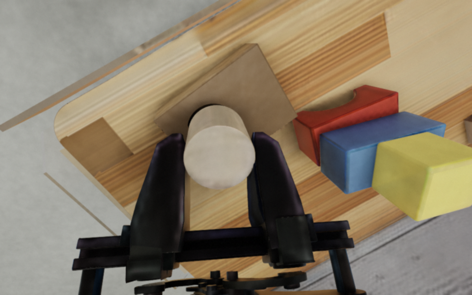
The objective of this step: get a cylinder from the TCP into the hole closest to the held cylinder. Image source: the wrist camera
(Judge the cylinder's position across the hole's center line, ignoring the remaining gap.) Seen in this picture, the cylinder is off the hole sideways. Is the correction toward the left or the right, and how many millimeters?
Toward the left, 1.2 mm
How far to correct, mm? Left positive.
1.2 mm
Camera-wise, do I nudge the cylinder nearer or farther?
farther
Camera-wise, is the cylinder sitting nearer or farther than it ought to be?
nearer
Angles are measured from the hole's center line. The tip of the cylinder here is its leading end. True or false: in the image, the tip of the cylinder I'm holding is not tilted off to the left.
True
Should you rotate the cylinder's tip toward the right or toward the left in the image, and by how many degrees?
Toward the left, 5°
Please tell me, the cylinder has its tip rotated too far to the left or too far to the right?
Too far to the right.
